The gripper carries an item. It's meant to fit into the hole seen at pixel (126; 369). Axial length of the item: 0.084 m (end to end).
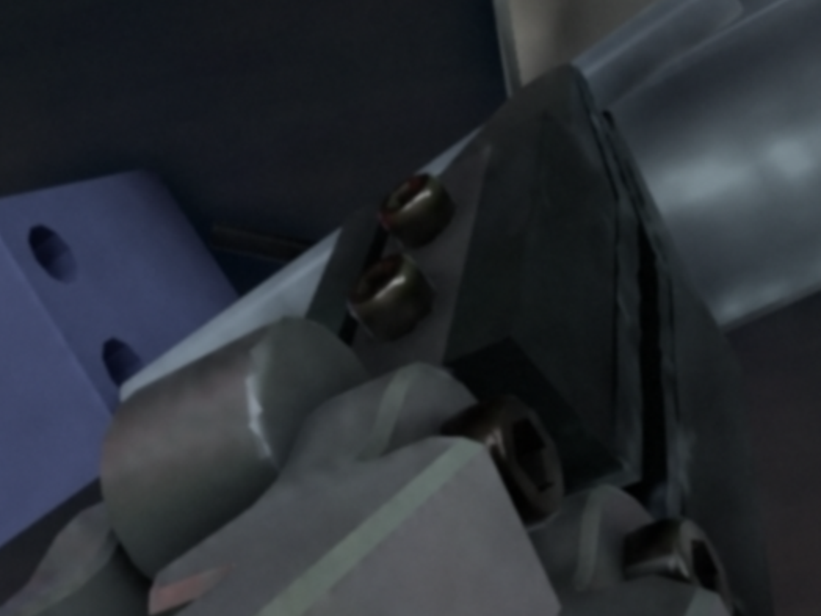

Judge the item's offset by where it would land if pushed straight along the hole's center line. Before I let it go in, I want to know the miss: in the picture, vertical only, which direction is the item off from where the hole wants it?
Down
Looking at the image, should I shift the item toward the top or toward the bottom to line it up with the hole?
Shift it toward the top of the image.
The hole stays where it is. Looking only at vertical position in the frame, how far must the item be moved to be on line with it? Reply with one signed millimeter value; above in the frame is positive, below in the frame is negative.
+4.5 mm
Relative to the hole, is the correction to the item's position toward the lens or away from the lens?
Away from the lens
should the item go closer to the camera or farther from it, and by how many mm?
farther from the camera, 7.3 mm
